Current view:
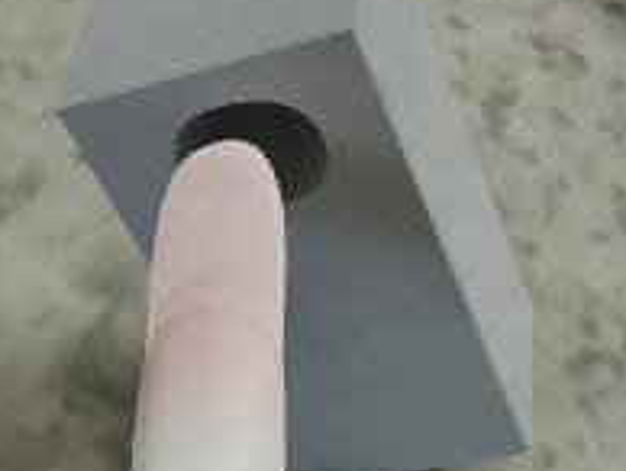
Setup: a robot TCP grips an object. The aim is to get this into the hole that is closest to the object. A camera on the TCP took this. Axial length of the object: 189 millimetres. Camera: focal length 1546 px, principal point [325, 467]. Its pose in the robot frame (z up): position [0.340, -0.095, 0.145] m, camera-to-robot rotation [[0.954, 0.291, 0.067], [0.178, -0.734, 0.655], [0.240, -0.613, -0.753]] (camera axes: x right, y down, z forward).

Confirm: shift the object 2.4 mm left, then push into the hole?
Not yet. That move goes the wrong way. Tilt the object's tail end 5 deg left and 5 deg away from the camera, pivoting on its leading end. Move the object 2.4 mm right. Then push it straight in.
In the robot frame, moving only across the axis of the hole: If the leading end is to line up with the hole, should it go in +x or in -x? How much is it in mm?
2.4 mm +x
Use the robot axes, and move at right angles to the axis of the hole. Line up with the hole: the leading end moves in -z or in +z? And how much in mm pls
0.7 mm +z
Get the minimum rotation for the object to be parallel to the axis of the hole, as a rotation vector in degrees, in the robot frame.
[5, 0, -5]
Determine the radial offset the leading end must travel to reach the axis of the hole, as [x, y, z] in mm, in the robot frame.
[2.4, 0.2, 0.7]
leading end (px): [224, 161]
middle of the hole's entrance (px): [251, 156]
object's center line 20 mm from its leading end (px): [217, 294]
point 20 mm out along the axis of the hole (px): [222, 299]
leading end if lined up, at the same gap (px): [250, 161]
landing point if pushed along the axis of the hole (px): [225, 156]
